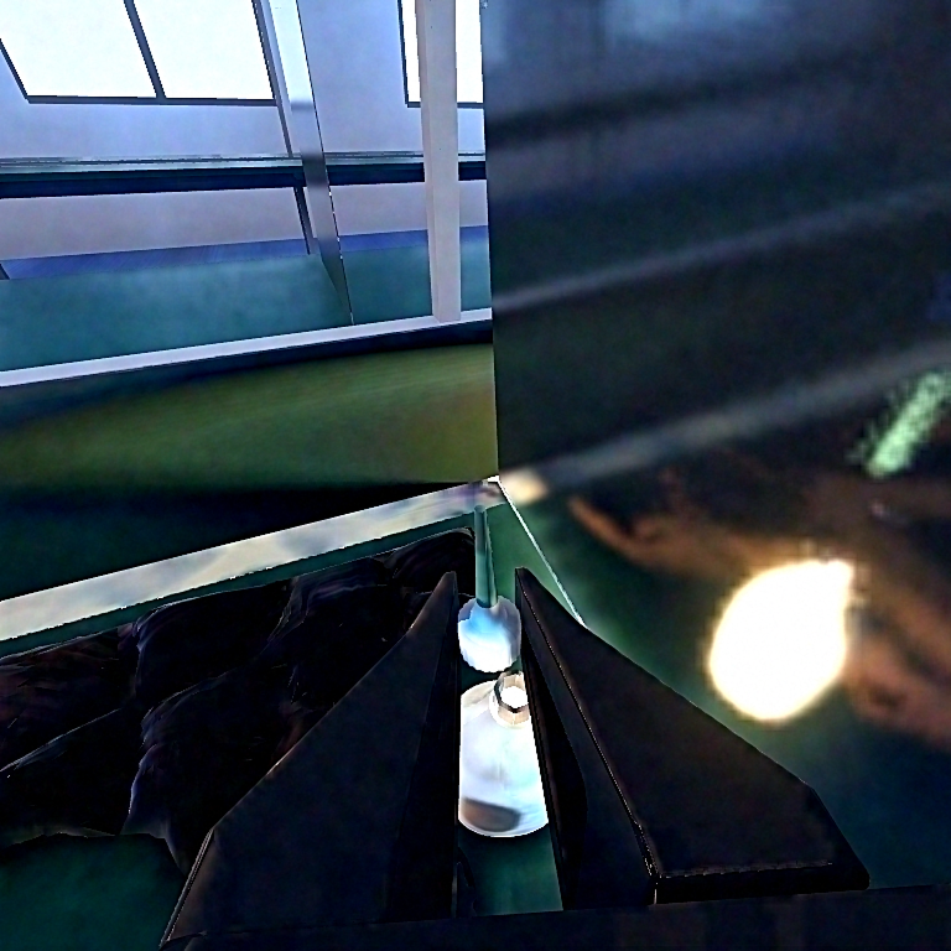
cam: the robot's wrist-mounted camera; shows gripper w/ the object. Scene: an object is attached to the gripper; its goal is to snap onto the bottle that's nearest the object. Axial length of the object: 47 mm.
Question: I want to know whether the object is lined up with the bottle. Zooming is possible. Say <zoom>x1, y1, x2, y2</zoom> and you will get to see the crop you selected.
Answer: <zoom>410, 530, 670, 790</zoom>
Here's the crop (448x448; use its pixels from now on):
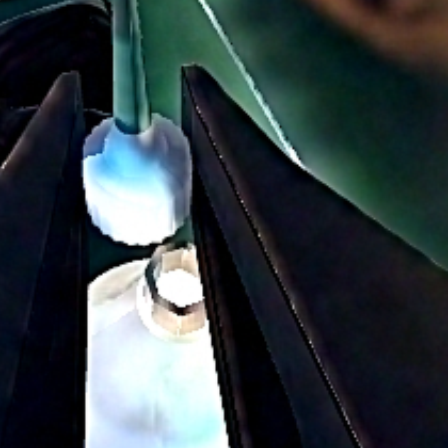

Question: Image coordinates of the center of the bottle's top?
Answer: (181, 276)

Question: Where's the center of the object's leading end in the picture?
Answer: (138, 194)

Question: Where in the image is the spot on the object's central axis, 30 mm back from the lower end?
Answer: (128, 61)

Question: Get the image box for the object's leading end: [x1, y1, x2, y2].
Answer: [84, 147, 193, 247]

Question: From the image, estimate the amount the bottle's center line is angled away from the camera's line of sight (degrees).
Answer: 25 degrees

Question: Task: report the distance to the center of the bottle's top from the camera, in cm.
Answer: 13.8 cm

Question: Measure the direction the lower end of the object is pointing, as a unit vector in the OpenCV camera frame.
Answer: [0.06, 0.79, 0.61]

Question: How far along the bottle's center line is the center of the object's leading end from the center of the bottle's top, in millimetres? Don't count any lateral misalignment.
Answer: 20.5 mm

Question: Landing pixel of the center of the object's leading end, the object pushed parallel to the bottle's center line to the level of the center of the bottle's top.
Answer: (135, 259)

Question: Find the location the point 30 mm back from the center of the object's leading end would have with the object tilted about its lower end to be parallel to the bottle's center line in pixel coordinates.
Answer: (144, 65)

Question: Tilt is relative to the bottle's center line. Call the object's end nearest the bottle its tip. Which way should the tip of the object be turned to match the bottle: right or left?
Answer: Left

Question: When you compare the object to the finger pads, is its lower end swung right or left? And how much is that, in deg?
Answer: Right, 1 degree

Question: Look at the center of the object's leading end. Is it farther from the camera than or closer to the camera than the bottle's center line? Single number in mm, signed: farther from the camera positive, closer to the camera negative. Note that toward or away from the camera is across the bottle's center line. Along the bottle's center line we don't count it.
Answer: 1.8

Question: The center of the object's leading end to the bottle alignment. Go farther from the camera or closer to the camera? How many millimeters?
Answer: Closer, 1.8 mm
